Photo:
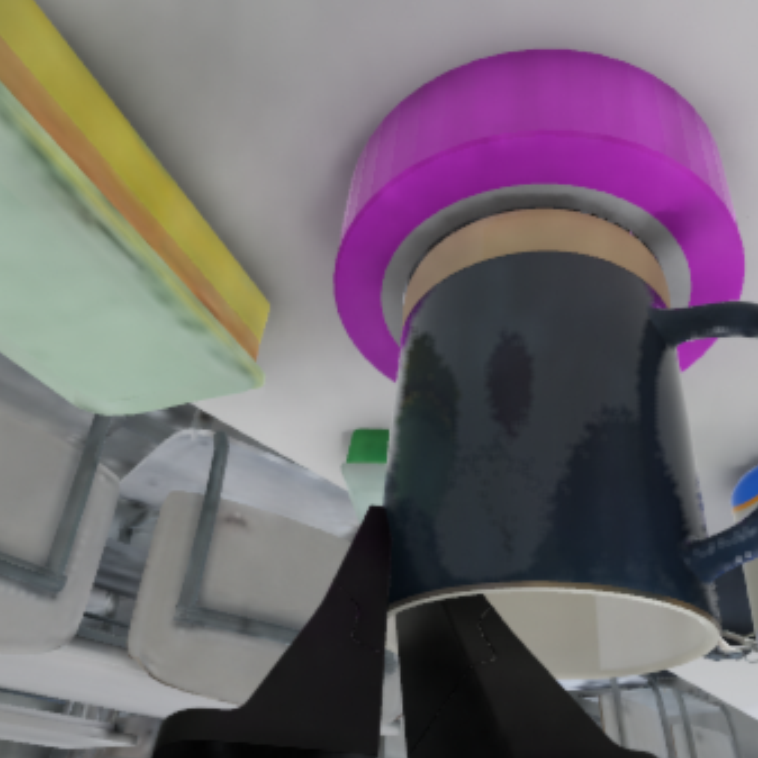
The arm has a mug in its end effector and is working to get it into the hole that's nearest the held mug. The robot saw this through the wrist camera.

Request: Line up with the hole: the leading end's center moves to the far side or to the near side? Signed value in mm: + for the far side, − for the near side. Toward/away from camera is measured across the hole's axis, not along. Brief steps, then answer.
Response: Leading end at (533, 303), hole at (531, 311)
Gap along the axis ≈ 5.0 mm
Pushed straight in, it lands at (532, 291)
Its miss has a component of 20.0 px to the near side
Scale that way ≈ 2.22 px/mm
Offset = 20.0 / 2.22 = 9.0 mm
Answer: 9.0

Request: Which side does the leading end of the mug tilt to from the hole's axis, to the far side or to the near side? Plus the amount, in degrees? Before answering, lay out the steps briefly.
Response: If it were straight, the mug would be seen about 47° from end-on
It's seen about 48° from end-on
Its back end leans 48 - 47 = 1° to the far side, so its leading end points to the near side
Answer: 1° to the near side

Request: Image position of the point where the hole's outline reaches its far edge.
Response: (533, 387)

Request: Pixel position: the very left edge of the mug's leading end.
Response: (413, 308)

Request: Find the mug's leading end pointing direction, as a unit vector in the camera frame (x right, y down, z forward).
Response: [0.05, -0.86, 0.51]

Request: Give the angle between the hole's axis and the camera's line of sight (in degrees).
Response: 48

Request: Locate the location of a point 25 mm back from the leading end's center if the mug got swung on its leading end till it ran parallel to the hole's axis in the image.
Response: (534, 368)
